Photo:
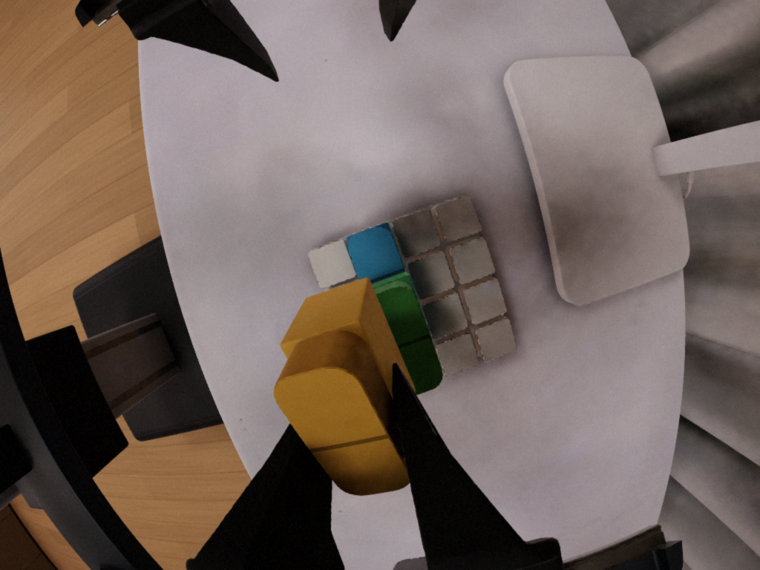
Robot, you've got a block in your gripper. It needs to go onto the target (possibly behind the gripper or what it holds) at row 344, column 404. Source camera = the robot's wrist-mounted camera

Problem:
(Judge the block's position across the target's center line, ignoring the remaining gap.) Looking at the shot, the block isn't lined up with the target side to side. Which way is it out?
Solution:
Left
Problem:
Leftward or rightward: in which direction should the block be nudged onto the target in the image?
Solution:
Rightward
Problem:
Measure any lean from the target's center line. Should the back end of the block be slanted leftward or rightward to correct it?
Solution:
It should be slanted rightward.
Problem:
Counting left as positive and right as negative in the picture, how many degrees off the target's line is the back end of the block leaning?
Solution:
3°
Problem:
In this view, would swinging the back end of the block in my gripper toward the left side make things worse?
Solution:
Yes
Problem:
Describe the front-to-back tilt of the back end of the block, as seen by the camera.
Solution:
Leaning away from the camera
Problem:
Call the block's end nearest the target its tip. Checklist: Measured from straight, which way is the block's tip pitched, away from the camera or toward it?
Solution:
The tip is pitched 15° toward the camera.
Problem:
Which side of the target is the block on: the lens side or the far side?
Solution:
the lens side
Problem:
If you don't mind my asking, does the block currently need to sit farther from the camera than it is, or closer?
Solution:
farther
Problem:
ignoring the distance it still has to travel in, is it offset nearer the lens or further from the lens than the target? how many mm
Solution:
nearer the lens, 6.4 mm
